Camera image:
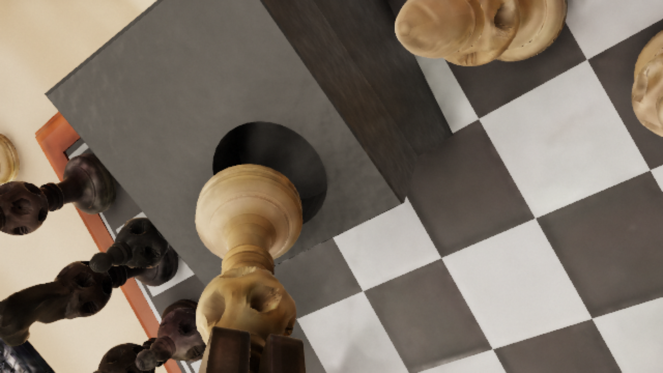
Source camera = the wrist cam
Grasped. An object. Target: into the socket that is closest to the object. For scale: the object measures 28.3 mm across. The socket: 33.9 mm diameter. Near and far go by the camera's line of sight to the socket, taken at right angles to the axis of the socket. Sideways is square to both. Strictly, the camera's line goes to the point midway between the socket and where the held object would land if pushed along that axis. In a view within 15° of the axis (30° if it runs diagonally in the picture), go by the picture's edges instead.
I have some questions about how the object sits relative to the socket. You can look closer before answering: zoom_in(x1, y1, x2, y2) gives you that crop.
zoom_in(100, 53, 420, 373)
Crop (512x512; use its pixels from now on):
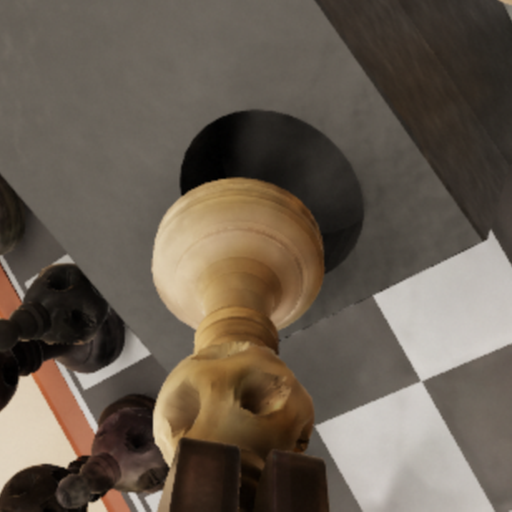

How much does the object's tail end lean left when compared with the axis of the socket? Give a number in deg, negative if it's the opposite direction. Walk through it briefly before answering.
Leading end at (239, 248)
30 mm back along its center line: (235, 357)
If it were straight, that would be at (167, 348)
The difference has a component of 60.1 px right
At about 6.87 px/mm, that's 60.1 / 6.87 = 8.7 mm
Its tail end leans asin(8.7 / 30) = 17° that way, so its leading end points left
Answer: -17

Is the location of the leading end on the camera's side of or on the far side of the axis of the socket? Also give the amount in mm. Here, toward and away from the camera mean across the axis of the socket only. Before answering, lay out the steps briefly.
Leading end at (239, 248), socket at (270, 199)
Gap along the axis ≈ 9.1 mm
Pushed straight in, it lands at (257, 223)
Its miss has a component of 26.4 px away from the camera
Scale that way ≈ 4.67 px/mm
Offset = 26.4 / 4.67 = 5.7 mm
Answer: far side, 5.7 mm

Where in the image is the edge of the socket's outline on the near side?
(320, 130)

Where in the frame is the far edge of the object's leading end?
(201, 307)

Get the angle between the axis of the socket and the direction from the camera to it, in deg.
34°

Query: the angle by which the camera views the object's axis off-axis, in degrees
32°

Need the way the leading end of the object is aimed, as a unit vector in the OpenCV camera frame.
[-0.09, -0.50, 0.86]
